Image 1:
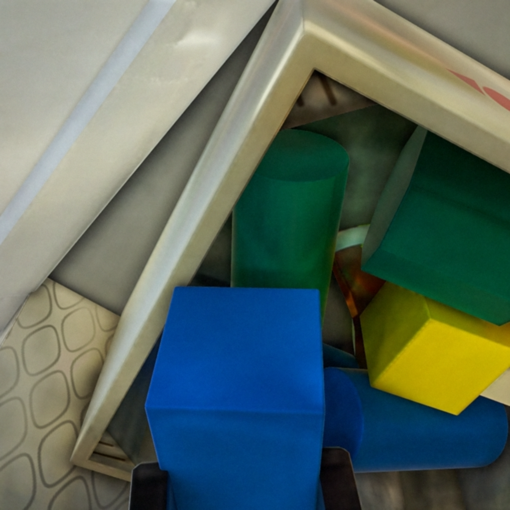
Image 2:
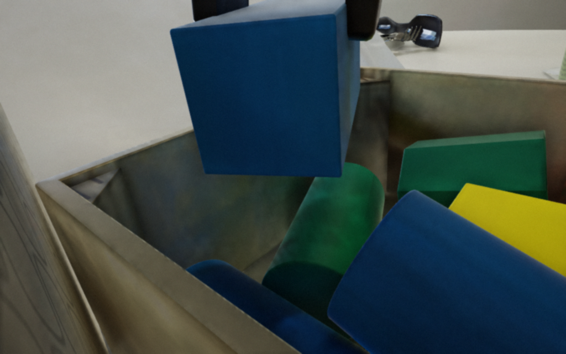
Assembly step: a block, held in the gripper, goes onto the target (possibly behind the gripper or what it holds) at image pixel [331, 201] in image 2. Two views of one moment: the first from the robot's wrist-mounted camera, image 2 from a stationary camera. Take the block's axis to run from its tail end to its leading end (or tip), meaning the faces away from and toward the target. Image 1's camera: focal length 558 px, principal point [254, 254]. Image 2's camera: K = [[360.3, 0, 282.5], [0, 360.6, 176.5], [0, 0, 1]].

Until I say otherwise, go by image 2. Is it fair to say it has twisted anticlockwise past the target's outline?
Yes
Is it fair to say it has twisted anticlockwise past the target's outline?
Yes
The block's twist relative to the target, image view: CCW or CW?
CCW
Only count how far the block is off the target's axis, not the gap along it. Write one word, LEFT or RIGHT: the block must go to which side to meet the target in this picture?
RIGHT
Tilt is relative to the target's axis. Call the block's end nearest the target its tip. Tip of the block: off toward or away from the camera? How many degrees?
Away, 2°
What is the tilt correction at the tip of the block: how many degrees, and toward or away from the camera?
2° toward the camera
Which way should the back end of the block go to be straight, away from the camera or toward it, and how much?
Away from the camera, 2 degrees.
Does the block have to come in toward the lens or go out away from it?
out
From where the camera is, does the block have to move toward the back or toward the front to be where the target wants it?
back
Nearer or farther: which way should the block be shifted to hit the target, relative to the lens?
Farther
